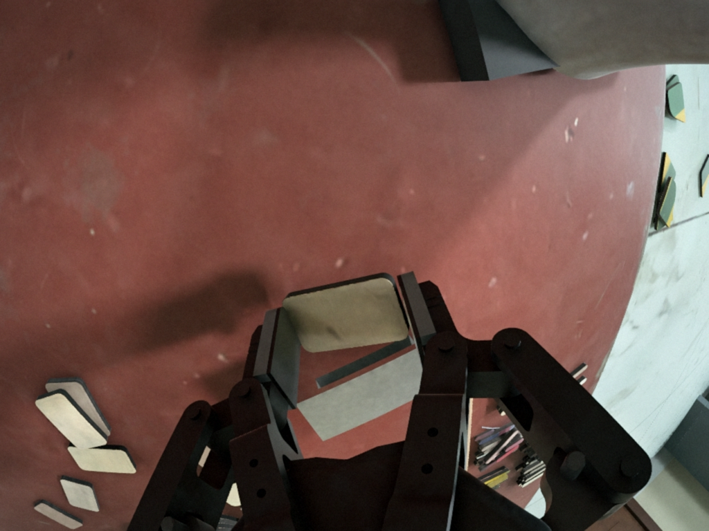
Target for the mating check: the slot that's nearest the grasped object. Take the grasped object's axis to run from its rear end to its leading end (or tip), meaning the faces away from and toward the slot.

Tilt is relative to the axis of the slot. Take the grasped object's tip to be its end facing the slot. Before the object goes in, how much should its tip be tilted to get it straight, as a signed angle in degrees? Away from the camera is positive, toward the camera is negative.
+9°
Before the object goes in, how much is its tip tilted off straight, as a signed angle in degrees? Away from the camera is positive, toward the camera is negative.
-9°
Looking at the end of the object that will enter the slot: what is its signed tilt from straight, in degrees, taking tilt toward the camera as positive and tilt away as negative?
9°
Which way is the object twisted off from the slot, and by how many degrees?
Clockwise, 29°
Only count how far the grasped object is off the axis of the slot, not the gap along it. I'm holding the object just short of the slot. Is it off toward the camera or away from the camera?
It's off toward the camera.
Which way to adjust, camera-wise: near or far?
Far.
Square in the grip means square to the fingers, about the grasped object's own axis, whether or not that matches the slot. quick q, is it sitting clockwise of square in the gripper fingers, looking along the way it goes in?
yes
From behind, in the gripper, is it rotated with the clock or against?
with
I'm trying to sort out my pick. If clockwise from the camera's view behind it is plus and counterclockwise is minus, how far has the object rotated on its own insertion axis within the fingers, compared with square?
15°
